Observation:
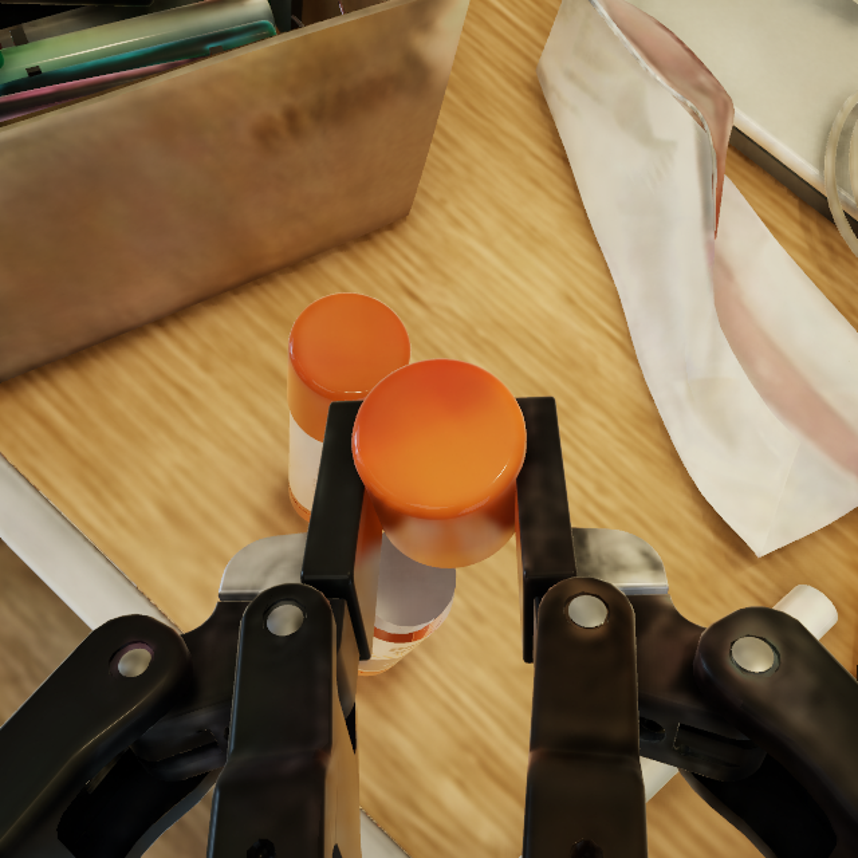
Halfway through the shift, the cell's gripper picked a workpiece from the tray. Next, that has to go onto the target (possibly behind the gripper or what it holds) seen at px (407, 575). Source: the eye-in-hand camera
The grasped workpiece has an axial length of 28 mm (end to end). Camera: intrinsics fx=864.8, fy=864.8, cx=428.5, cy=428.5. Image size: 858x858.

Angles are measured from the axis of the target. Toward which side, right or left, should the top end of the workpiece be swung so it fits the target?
right
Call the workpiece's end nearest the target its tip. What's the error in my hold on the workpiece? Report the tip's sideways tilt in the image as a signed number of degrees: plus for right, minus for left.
14°
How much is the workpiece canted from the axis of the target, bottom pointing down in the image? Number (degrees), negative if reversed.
3
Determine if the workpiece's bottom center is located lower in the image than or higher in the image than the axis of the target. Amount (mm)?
Higher, 7 mm
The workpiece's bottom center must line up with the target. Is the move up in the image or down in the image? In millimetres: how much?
Down, 7 mm
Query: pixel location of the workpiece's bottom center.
(450,495)
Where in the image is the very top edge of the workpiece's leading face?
(449,427)
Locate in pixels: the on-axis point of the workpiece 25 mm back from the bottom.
(440,439)
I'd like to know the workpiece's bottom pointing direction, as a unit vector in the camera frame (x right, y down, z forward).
[0.08, 0.41, 0.91]
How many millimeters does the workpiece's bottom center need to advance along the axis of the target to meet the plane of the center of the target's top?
Hard to tell when looking along the axis: probably 29 to 49 mm. A look from the side would help.
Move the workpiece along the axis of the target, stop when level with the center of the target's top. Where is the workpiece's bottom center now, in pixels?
(418,544)
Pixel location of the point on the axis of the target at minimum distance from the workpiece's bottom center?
(436,533)
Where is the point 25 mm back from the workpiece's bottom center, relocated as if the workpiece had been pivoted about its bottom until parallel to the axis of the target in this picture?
(480,447)
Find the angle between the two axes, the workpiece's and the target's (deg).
14°
